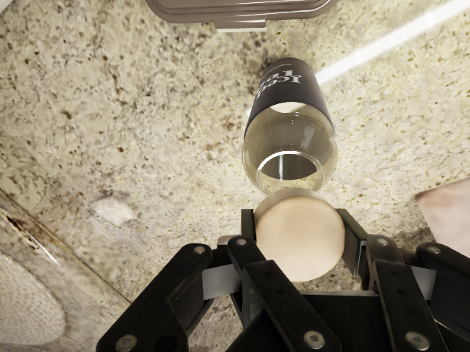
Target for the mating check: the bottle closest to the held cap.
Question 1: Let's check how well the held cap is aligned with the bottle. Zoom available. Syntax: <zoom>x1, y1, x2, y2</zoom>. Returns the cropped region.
<zoom>220, 130, 420, 330</zoom>
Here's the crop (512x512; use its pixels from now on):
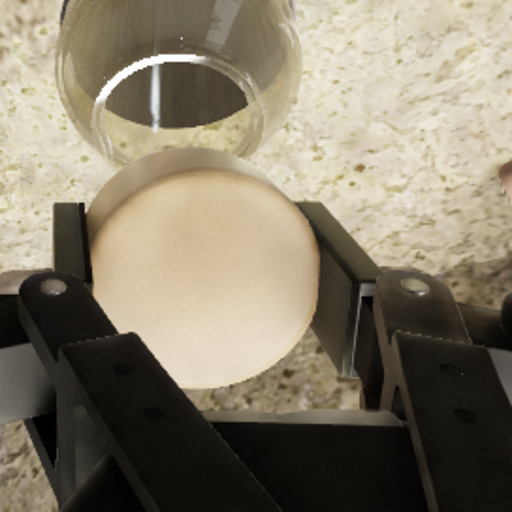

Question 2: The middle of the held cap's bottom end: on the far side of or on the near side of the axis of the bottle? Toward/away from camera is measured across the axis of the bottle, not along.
far side

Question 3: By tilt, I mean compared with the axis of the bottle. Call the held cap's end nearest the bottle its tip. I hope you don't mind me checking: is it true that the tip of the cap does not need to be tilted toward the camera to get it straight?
No

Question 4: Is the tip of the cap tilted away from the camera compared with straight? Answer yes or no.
yes

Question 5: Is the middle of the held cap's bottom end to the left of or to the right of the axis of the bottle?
right

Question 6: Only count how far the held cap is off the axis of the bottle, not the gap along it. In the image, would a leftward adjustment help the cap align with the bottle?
Yes

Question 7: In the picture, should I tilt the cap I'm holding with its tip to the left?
No

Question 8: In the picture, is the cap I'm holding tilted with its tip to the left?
Yes
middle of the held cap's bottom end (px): (184,245)
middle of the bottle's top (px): (175,128)
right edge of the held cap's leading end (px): (291,240)
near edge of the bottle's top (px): (173,52)
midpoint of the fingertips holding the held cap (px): (181,235)
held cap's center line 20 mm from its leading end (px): (202,284)
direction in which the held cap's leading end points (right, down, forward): [0.02, -0.22, 0.97]
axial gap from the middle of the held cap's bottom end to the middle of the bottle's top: 19.1 mm
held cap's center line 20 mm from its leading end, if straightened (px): (186,310)
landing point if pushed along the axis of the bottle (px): (183,195)
